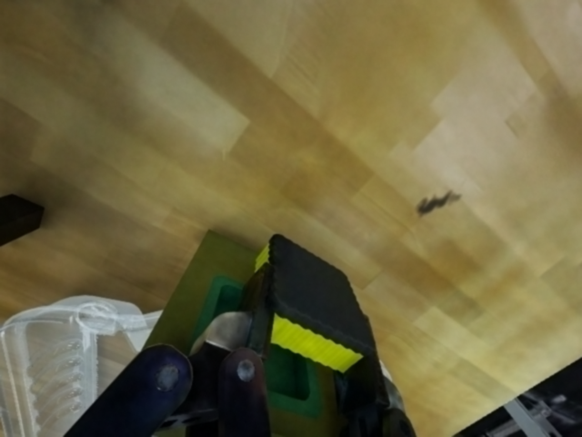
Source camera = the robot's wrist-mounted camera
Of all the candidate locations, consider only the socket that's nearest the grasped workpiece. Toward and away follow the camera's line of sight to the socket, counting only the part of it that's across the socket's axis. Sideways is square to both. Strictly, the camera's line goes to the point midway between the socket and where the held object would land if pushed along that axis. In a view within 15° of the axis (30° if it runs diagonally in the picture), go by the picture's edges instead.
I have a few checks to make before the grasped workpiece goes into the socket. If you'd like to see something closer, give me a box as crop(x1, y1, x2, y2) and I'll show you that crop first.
crop(170, 217, 390, 437)
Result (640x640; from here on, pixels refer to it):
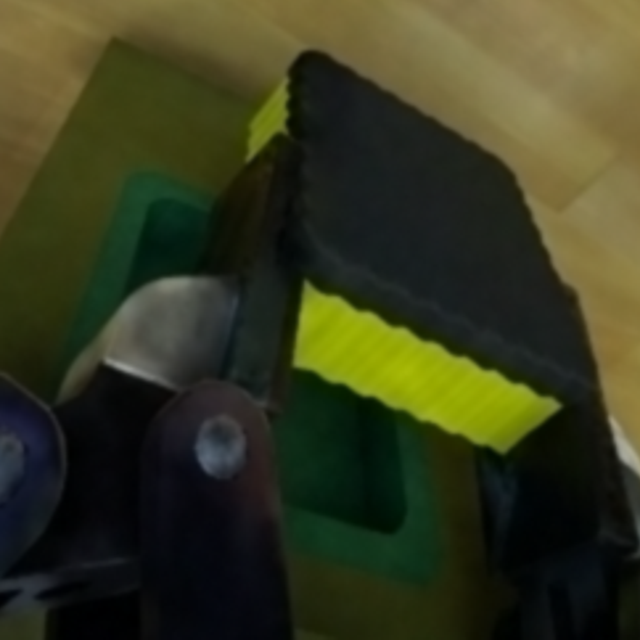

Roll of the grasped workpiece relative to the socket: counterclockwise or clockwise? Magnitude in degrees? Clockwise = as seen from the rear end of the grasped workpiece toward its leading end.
counterclockwise, 1°

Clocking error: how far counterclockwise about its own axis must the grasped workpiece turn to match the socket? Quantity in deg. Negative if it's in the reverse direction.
-1

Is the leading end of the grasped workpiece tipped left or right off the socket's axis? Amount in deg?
left, 5°

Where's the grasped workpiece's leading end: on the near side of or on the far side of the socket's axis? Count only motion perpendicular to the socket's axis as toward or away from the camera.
far side

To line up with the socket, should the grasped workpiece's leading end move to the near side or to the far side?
near side

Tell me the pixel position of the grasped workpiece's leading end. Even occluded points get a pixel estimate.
(366, 268)

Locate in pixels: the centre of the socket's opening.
(264, 342)

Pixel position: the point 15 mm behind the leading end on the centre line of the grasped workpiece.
(421, 210)

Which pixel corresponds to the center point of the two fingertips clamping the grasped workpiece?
(398, 231)

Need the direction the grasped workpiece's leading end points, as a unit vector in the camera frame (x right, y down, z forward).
[-0.59, 0.74, 0.31]

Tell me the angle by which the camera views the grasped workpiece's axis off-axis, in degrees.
57°

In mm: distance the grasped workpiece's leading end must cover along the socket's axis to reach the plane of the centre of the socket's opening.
22.0 mm

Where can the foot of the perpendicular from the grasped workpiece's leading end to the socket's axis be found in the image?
(328, 255)

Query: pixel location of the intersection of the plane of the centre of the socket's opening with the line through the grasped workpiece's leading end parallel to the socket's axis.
(301, 352)
